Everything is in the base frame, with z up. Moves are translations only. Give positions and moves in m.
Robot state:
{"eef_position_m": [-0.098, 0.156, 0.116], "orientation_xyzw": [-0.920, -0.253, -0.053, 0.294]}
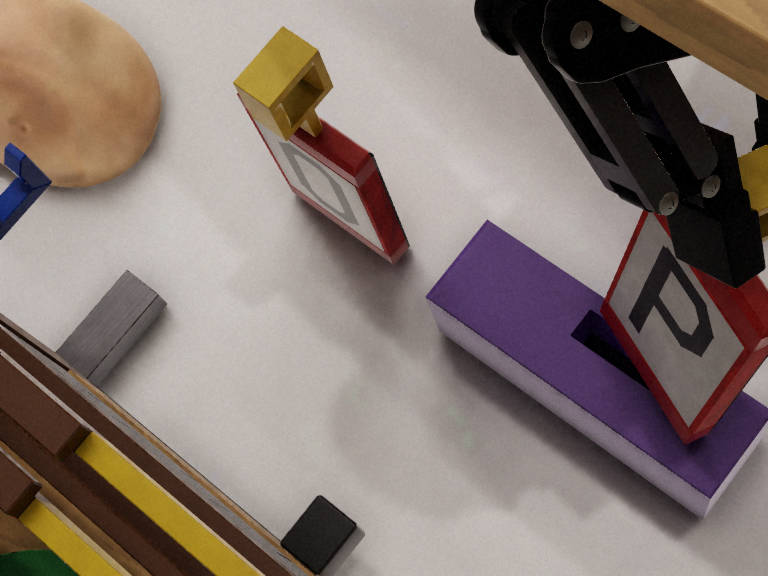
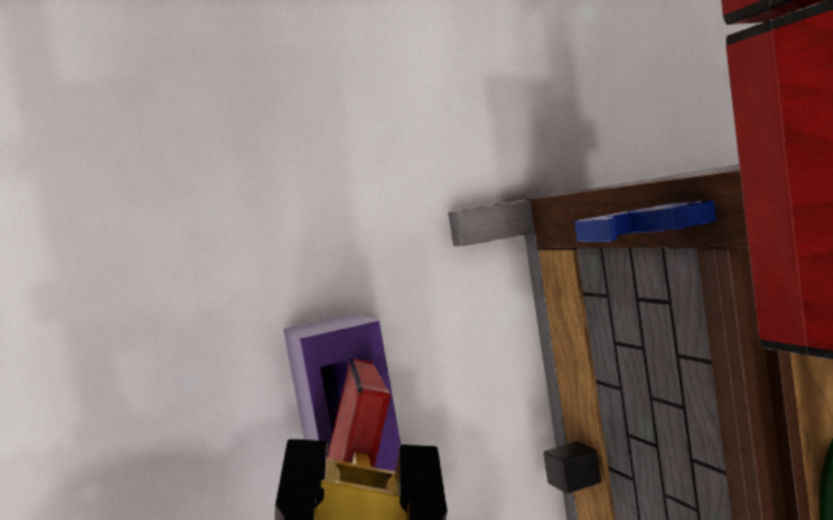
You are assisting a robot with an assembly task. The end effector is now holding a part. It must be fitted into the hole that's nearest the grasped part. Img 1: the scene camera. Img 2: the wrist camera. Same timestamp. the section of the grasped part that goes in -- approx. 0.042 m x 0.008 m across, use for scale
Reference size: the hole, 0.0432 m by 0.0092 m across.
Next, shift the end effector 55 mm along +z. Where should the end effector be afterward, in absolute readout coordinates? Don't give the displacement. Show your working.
Now at [-0.098, 0.156, 0.116]
Move by [0.000, 0.000, 0.055]
x: -0.098 + 0.000 = -0.098
y: 0.156 + 0.000 = 0.156
z: 0.116 + 0.055 = 0.171
=> [-0.098, 0.156, 0.171]
